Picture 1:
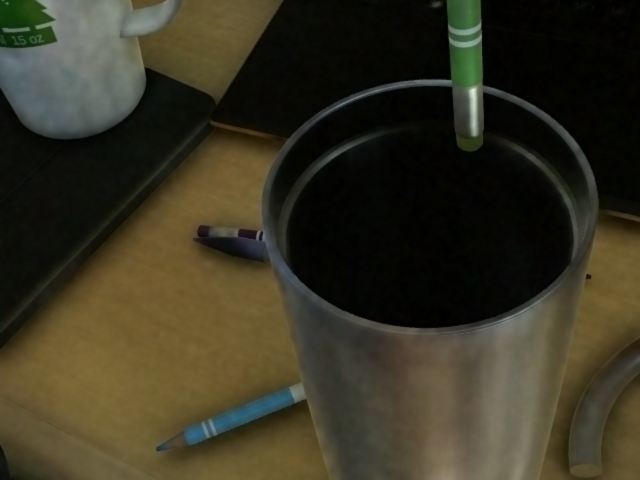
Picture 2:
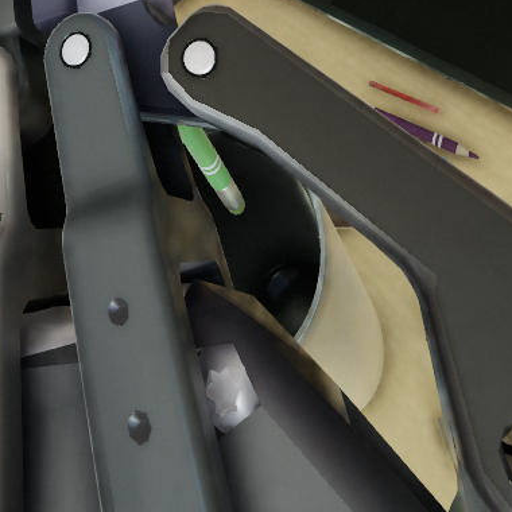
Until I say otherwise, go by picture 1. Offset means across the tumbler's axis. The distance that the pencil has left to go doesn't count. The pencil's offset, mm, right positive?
10.2 mm
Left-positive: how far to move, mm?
10.2 mm
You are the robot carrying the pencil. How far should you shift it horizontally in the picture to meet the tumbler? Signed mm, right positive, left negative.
-10.2 mm
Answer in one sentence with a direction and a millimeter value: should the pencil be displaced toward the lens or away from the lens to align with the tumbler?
It should be displaced 9.4 mm toward the lens.
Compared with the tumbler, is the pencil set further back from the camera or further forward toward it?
Further back
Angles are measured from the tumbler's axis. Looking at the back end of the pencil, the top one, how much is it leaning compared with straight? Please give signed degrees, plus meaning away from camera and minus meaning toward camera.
+7°
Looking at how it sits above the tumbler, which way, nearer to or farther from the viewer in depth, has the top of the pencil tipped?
Away from the viewer
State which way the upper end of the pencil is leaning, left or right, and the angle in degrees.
Left, 3 degrees
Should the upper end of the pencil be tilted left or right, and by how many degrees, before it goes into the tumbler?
Right, 3 degrees
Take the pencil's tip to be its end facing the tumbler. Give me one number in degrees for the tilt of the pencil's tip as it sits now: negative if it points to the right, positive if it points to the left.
-3°
